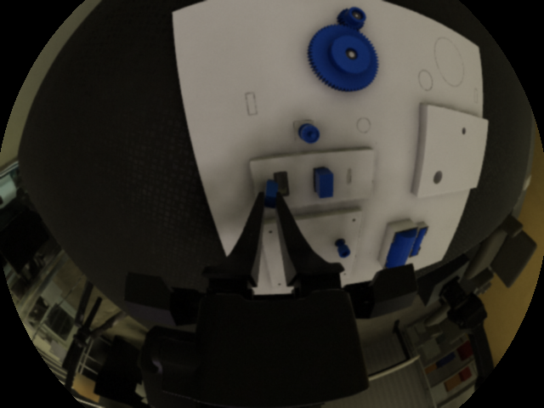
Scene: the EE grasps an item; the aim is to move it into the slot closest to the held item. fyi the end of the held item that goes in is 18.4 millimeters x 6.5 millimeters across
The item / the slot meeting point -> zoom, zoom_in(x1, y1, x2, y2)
zoom_in(230, 130, 330, 230)
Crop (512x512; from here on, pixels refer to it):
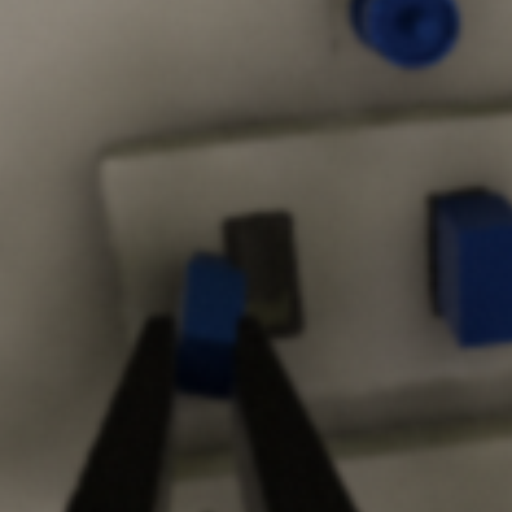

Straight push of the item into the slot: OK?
Not yet. Twist the item 19° counterclockwise, as seen from its back end. Move the item 1.11 cm right and 0.24 cm toward the camera. Then push it straight in.

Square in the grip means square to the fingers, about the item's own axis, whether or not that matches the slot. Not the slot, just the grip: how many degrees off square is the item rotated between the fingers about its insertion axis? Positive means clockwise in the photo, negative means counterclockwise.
12°

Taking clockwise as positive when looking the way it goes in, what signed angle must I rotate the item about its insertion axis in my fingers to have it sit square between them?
-12°

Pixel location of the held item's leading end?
(202, 301)

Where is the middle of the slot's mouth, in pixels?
(263, 278)

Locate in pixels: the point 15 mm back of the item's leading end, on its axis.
(204, 337)

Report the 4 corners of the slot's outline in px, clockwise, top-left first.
(235, 229), (279, 224), (290, 325), (248, 330)

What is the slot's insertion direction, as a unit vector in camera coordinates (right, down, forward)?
[-0.03, -0.48, 0.88]

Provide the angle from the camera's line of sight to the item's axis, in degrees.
23

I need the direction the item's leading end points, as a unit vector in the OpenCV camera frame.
[-0.04, -0.46, 0.89]

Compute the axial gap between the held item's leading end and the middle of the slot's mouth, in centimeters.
0.16

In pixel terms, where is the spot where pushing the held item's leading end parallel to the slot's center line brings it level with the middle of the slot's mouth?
(201, 297)
